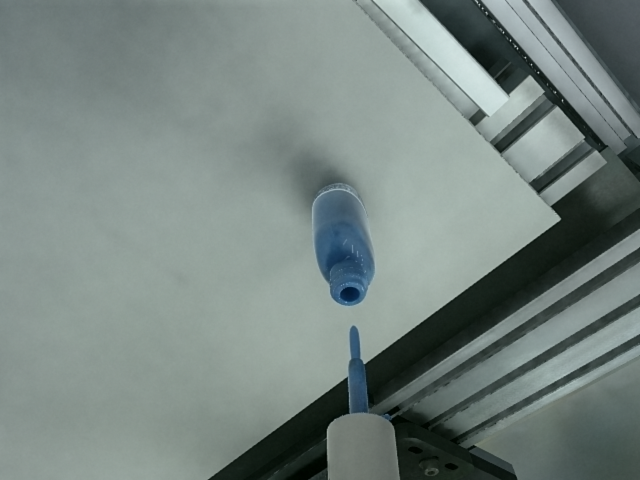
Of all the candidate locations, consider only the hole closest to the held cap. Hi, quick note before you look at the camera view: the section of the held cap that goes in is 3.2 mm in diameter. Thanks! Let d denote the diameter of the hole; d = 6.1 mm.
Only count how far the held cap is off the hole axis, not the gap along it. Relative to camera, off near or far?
Far

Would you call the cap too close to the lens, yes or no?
No

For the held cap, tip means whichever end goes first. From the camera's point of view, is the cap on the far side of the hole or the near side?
The far side

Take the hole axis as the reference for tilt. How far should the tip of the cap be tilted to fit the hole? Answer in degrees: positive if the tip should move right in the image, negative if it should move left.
-2°

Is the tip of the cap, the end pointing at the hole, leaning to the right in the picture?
Yes

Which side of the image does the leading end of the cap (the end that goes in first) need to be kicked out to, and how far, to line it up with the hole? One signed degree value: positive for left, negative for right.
2°
